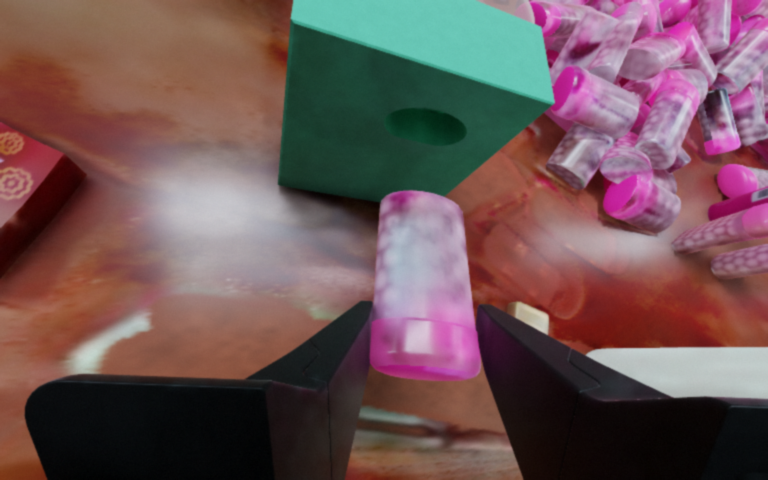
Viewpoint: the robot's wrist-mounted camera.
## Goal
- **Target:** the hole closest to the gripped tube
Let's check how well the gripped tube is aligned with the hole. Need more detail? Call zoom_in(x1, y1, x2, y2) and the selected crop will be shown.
zoom_in(180, 80, 580, 480)
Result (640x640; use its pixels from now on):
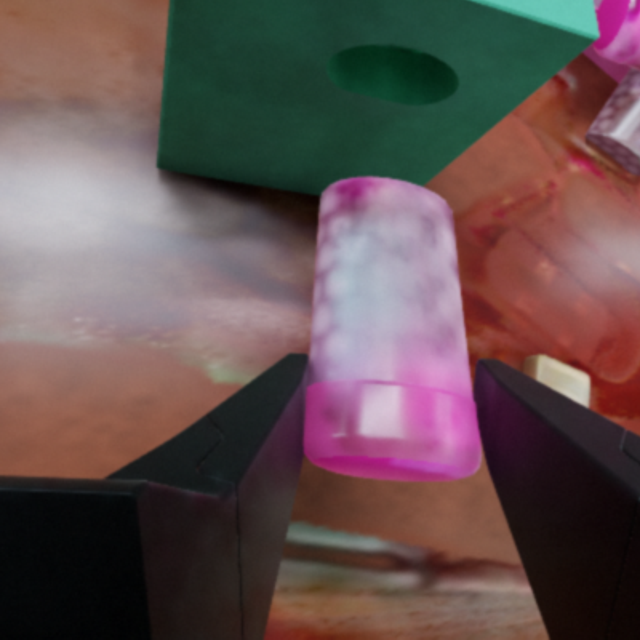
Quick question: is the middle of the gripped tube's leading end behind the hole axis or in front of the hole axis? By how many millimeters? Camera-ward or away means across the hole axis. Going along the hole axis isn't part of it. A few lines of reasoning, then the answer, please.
Leading end at [389, 202], hole at [395, 75]
Gap along the axis ≈ 32.7 mm
Pushed straight in, it lands at [387, 94]
Its miss has a component of 18.1 px away from the viewer
Scale that way ≈ 2.34 px/mm
Offset = 18.1 / 2.34 = 7.7 mm
=> Behind, 7.7 mm
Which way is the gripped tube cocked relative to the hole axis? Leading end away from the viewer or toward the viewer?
Away
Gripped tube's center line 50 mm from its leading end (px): [394, 398]
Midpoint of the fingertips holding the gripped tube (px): [386, 380]
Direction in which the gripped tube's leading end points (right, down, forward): [0.04, -0.86, 0.51]
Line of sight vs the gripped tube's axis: 53 degrees
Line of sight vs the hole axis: 52 degrees
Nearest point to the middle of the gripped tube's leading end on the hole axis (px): [397, 189]
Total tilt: 12 degrees
